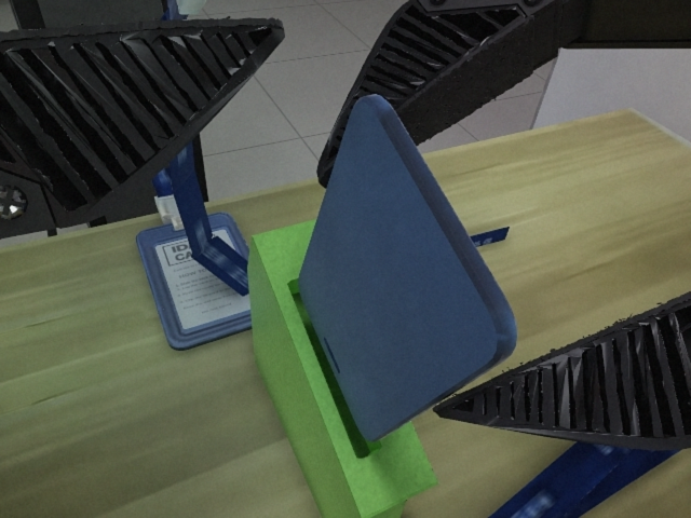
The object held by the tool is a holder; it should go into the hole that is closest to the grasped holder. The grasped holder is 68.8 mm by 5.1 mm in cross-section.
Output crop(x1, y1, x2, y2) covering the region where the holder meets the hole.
crop(210, 148, 580, 518)
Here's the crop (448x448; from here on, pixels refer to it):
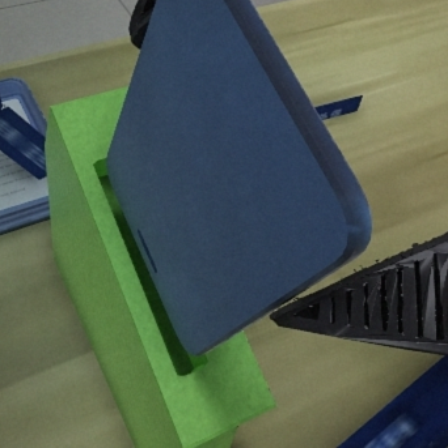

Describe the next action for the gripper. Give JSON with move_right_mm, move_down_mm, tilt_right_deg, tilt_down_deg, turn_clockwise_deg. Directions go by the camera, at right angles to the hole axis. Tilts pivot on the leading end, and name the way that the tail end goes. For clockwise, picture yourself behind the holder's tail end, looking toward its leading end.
{"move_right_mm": -0.2, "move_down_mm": 0.2, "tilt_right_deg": 0, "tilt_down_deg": 1, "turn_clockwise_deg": 1}
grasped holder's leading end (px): (149, 255)
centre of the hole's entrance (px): (147, 258)
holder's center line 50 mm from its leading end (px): (188, 195)
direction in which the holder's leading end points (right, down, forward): [-0.21, 0.47, 0.86]
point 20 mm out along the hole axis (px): (160, 239)
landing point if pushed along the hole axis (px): (148, 257)
